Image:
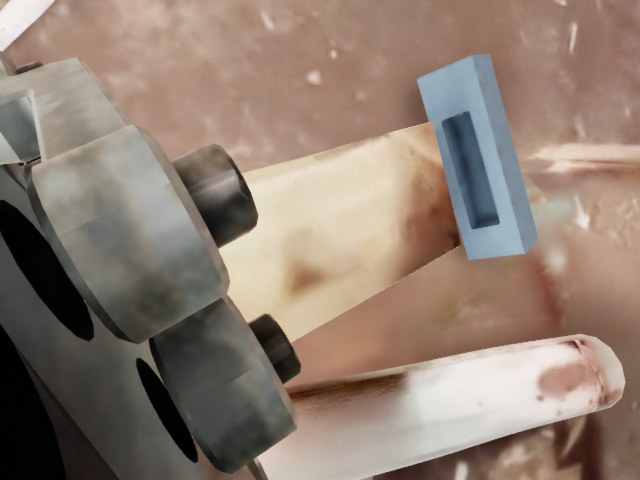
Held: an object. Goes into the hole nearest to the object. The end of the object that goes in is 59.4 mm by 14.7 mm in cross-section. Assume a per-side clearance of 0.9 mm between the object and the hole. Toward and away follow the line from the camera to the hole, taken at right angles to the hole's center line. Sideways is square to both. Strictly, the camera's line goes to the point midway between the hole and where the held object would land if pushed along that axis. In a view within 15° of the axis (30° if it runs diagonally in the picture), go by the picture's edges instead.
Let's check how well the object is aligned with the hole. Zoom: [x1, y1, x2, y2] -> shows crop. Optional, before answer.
[200, 20, 570, 390]
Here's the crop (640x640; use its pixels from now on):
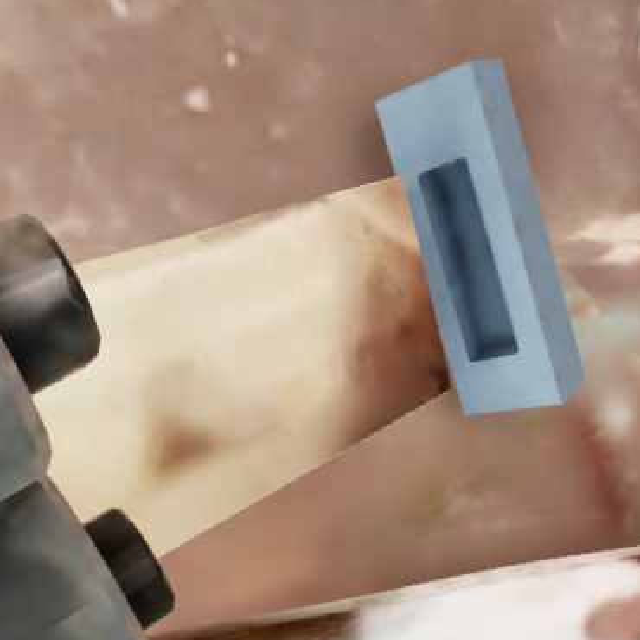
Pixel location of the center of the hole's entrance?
[468, 263]
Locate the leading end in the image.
[408, 287]
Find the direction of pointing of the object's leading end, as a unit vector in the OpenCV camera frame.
[0.72, -0.29, 0.63]
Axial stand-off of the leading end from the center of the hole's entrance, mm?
36.0 mm
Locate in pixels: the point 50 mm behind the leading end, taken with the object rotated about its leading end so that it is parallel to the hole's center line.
[313, 337]
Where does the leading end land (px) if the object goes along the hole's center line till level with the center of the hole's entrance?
[460, 260]
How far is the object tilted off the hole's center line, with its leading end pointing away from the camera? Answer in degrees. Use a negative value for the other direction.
-7
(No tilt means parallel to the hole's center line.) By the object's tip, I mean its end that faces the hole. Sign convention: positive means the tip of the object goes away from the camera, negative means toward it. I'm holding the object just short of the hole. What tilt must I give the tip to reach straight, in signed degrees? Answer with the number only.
7
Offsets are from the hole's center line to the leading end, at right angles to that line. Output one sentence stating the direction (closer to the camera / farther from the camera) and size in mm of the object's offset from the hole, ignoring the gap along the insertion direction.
The object is 1.7 mm farther from the camera.
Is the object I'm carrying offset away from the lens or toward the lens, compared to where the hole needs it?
It's offset away from the lens.
